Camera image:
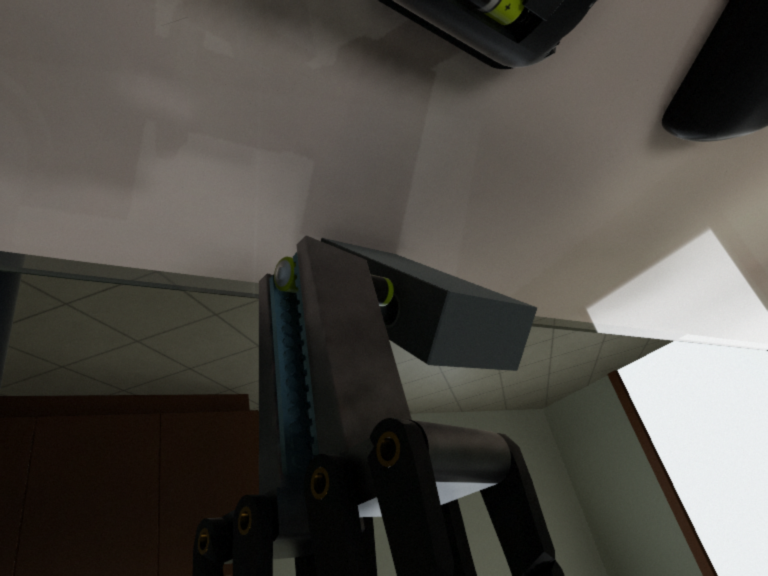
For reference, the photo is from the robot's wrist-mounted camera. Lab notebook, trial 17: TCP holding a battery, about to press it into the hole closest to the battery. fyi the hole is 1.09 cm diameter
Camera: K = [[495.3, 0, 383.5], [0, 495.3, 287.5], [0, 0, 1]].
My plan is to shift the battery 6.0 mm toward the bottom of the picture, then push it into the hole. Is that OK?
No. Tilt the battery's back end 11° further from the camera, pivoting on its leading end. Then make that move, and push it straight in.

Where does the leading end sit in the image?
[384, 292]

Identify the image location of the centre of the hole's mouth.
[389, 310]

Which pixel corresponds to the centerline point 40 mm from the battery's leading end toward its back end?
[291, 275]

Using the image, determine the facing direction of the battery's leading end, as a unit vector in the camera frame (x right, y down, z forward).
[0.69, 0.13, 0.72]

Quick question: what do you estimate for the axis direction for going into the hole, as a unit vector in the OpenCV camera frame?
[0.81, 0.14, 0.57]

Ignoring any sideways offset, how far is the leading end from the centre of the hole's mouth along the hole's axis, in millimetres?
3.3 mm

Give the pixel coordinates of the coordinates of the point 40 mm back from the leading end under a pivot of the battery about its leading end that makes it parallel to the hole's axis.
[279, 275]

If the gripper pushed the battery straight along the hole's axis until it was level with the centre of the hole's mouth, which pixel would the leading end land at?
[391, 293]

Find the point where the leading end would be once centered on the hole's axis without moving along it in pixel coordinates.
[381, 308]
